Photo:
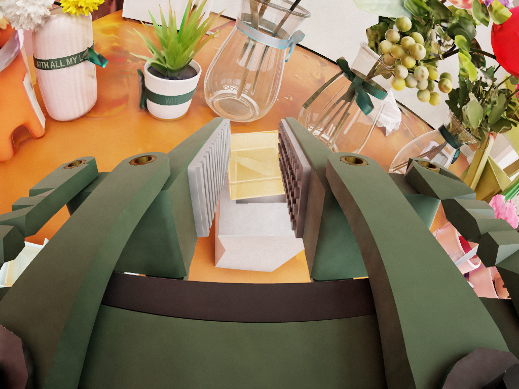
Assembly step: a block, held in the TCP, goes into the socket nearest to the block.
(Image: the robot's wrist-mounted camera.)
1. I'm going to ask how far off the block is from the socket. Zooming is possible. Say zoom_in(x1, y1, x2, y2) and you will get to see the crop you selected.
zoom_in(210, 100, 350, 240)
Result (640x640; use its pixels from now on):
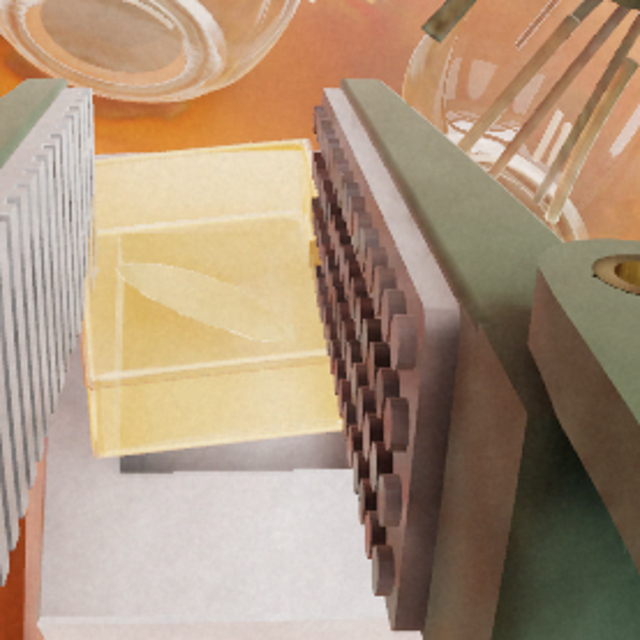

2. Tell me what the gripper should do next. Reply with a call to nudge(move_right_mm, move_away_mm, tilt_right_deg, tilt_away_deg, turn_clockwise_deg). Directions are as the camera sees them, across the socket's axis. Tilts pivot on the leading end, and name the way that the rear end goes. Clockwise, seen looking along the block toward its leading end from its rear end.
nudge(4.5, -1.4, 0, -1, 6)

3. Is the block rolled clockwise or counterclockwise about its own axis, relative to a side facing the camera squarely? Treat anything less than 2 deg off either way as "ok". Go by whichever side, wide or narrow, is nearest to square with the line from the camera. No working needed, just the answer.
counterclockwise

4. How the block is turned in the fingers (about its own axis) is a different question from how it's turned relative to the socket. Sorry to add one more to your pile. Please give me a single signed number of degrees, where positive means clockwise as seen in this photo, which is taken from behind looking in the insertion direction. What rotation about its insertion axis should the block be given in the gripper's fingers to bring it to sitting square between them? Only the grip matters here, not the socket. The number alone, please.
7.7

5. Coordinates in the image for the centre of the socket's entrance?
(244, 343)

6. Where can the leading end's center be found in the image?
(207, 327)

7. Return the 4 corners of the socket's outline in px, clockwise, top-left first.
(118, 234), (361, 230), (385, 468), (111, 473)

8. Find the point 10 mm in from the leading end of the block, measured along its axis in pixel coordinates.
(206, 278)

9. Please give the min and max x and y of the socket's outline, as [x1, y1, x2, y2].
[111, 230, 385, 473]

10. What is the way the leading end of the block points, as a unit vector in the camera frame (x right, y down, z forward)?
[0.00, 0.45, 0.89]

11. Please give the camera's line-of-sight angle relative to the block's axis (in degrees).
32.5

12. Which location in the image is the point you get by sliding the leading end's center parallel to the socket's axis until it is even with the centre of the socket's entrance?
(207, 332)
